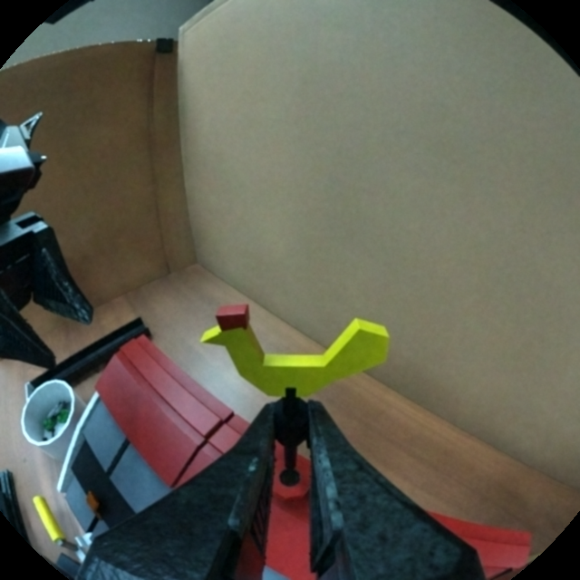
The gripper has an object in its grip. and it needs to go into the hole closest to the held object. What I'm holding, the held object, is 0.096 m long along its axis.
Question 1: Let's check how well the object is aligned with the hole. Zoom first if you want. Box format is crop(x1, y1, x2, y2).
crop(240, 430, 340, 530)
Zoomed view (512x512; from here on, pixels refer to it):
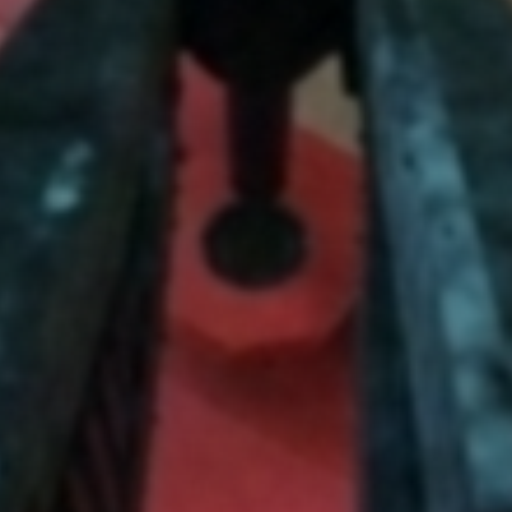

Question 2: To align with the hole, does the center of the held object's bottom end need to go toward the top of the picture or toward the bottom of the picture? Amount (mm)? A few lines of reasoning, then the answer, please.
Leading end at x=258, y=199, hole at x=254, y=243
Gap along the axis ≈ 2.3 mm
Pushed straight in, it lands at x=257, y=204
Its miss has a component of 39.5 px toward the top of the picture
Scale that way ≈ 8.89 px/mm
Offset = 39.5 / 8.89 = 4.4 mm
So: Down, 4.4 mm

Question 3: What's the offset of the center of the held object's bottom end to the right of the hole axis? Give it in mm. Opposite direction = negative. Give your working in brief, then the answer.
Leading end at x=258, y=199, hole at x=254, y=243
Gap along the axis ≈ 2.3 mm
Pushed straight in, it lands at x=257, y=204
Its miss has a component of 3.3 px right
Scale that way ≈ 10.09 px/mm
Offset = 3.3 / 10.09 = 0.3 mm
So: 0.3

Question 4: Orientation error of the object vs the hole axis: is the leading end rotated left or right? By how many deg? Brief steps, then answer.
Leading end at x=258, y=199
30 mm back along its center line: x=259, y=67
If it were straight, that would be at x=265, y=111
The difference has a component of 5.9 px left
At about 12.49 px/mm, that's 5.9 / 12.49 = 0.5 mm
Its top leans asin(0.5 / 30) = 1° that way, so its leading end points right
So: Right, 1 deg

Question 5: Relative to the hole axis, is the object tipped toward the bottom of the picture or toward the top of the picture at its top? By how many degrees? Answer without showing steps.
Up, 8 deg

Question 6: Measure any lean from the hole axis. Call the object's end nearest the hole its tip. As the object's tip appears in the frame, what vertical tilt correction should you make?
Tip tilted up
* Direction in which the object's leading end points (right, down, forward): [0.00, 0.89, 0.45]
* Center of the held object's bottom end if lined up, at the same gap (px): x=254, y=239
